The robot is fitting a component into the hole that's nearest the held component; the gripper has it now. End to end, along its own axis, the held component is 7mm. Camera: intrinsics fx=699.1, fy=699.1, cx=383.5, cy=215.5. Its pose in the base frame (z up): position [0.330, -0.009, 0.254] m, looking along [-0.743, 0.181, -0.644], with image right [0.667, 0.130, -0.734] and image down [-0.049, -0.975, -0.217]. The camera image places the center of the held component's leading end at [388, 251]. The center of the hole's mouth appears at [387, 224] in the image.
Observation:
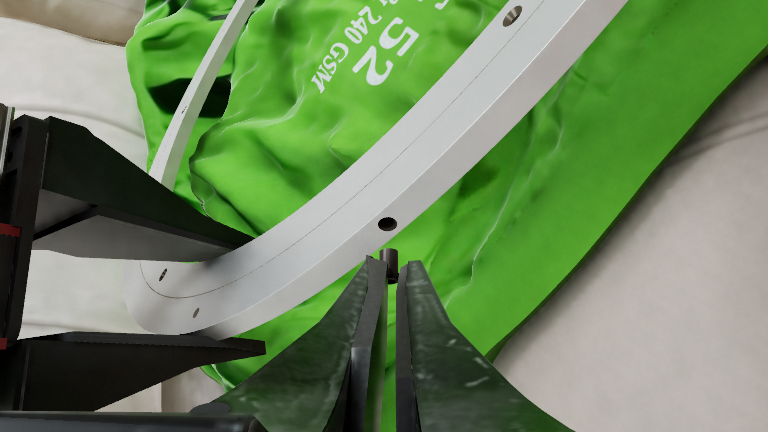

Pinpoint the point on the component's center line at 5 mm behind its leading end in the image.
[388, 272]
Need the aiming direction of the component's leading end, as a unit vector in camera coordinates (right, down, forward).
[-0.01, -0.90, 0.44]
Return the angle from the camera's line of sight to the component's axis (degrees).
67.0
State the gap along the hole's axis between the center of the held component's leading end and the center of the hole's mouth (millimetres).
8.5
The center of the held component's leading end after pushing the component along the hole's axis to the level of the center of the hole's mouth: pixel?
[387, 226]
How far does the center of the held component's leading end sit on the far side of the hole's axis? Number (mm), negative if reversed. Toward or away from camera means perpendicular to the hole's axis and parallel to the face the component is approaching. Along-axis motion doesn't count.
0.6
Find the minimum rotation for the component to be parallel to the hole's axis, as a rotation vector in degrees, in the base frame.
[-14, -3, 17]
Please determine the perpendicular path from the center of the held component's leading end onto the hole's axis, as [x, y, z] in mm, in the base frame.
[0.3, 0.4, 0.3]
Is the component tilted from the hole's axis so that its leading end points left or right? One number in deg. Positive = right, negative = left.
1.0
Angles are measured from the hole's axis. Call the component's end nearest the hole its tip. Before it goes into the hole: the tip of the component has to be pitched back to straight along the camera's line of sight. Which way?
Away from the lens
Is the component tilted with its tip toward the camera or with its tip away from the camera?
It's tilted 22.3° with its tip toward the camera.
